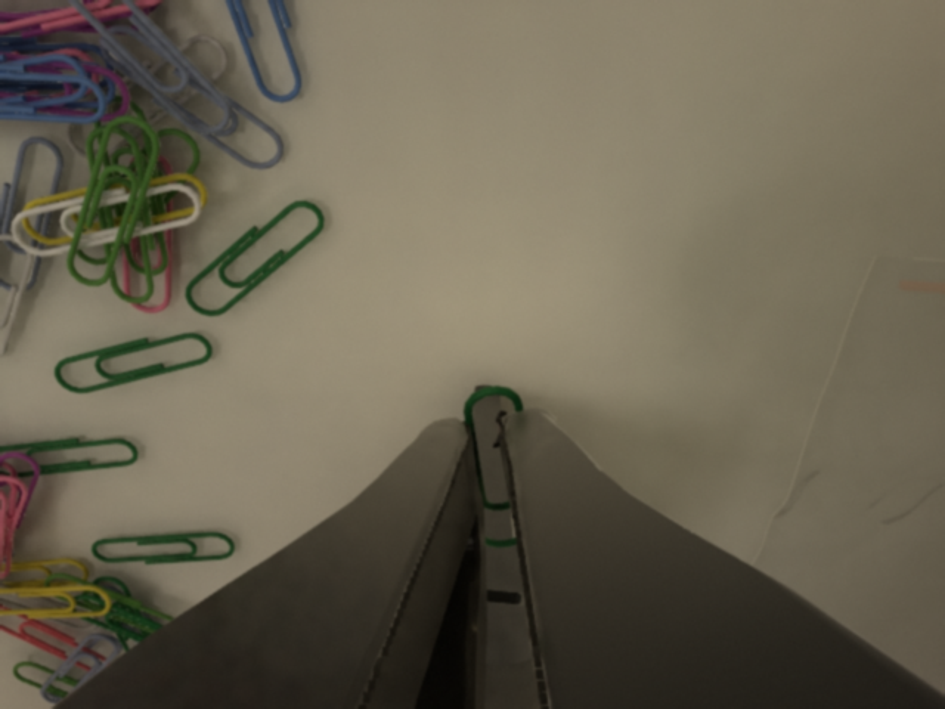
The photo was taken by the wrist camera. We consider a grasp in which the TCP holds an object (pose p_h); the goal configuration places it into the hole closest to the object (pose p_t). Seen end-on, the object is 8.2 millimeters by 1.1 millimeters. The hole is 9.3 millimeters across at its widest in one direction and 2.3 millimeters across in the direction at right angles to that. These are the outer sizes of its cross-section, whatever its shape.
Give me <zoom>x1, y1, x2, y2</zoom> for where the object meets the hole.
<zoom>300, 300, 690, 690</zoom>
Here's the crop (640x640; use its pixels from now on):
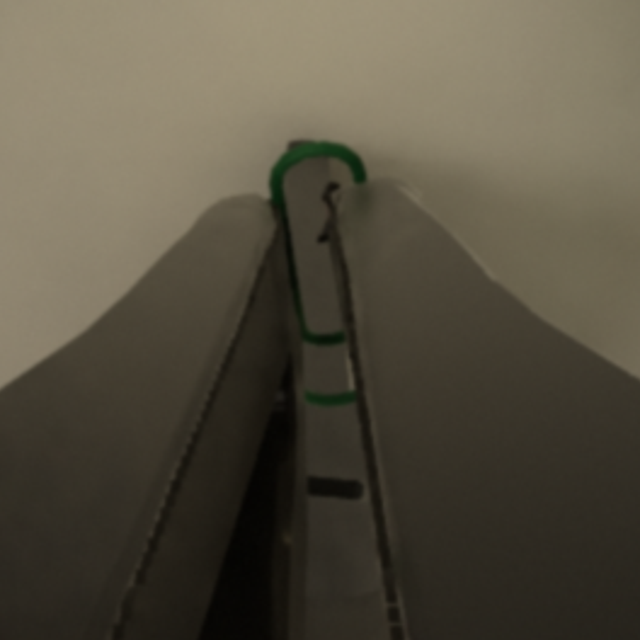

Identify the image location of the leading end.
(341, 403)

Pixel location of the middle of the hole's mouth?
(312, 485)

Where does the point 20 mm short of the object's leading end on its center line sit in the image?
(319, 250)

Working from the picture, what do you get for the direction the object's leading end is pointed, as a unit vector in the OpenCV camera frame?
[0.11, 0.71, 0.69]

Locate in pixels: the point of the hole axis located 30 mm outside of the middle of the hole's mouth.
(366, 233)

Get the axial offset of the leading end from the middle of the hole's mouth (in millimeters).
12.7

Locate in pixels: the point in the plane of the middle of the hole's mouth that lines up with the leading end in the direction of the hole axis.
(319, 502)

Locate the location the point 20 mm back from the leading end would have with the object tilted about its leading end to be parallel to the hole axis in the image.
(380, 222)

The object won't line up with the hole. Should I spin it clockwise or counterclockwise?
Spin it 8° clockwise.

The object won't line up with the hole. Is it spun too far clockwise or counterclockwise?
It's spun 8° too far counterclockwise.

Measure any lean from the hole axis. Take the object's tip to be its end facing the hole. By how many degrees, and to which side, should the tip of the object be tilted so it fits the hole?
12° to the left

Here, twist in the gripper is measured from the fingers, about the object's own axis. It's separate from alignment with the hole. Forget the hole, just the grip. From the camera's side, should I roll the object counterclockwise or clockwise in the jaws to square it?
clockwise

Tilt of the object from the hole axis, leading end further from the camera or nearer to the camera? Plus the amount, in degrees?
11° further

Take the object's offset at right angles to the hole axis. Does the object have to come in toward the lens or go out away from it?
out
